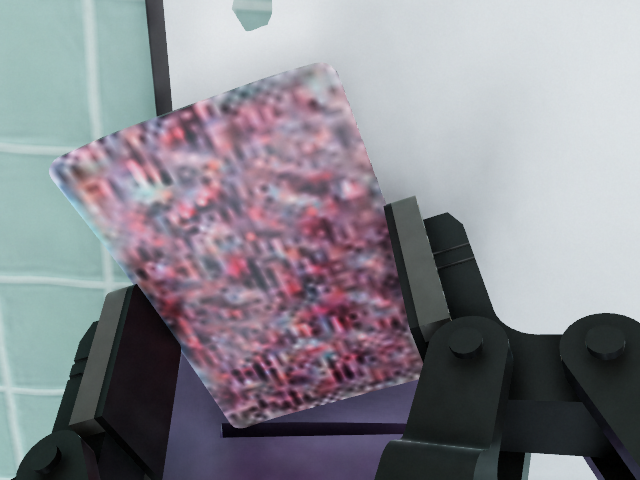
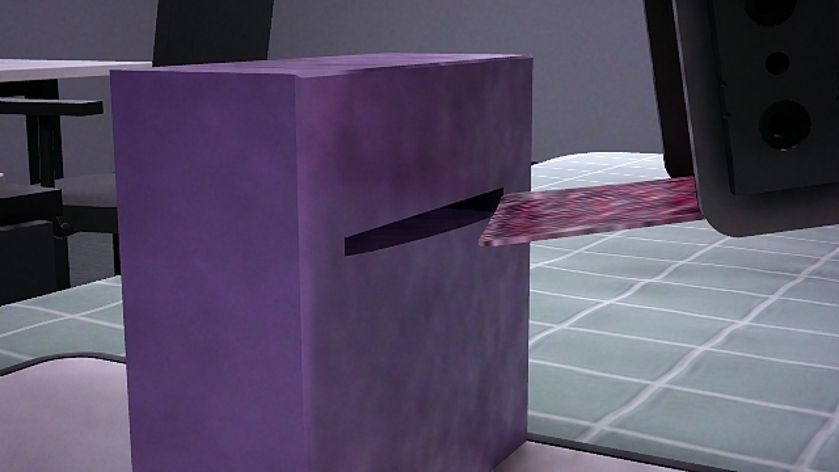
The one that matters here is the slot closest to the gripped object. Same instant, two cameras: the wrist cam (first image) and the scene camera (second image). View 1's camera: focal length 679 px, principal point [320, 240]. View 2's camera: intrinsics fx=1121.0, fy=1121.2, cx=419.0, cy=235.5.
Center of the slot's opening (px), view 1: [335, 428]
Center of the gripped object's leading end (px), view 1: [338, 399]
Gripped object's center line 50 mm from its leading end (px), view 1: [262, 257]
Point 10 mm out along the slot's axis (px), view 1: [336, 399]
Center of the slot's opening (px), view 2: [434, 223]
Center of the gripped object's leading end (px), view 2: [491, 219]
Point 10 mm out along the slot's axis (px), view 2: [485, 228]
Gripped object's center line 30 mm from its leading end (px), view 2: [667, 198]
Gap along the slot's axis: 11.3 mm
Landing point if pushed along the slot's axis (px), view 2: [433, 214]
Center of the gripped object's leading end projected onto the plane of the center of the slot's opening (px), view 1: [337, 432]
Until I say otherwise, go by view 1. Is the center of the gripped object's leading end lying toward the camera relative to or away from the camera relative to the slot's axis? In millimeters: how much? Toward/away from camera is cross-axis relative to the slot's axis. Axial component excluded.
Toward, 1.6 mm
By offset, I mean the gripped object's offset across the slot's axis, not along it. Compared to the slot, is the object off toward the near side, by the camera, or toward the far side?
Toward the near side, 1.6 mm.
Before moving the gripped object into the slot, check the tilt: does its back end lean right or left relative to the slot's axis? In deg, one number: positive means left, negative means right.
+20
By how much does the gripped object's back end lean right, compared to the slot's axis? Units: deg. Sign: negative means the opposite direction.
-20
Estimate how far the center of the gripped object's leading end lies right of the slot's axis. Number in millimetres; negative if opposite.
+0.6
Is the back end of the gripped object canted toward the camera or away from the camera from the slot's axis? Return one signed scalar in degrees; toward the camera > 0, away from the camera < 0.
+10
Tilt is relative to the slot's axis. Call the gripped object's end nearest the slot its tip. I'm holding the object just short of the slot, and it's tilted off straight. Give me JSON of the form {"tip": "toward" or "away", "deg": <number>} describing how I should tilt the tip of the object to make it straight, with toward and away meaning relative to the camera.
{"tip": "toward", "deg": 10}
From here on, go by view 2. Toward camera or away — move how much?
0.8 mm away from the camera.
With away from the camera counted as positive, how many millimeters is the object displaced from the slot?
-0.8 mm
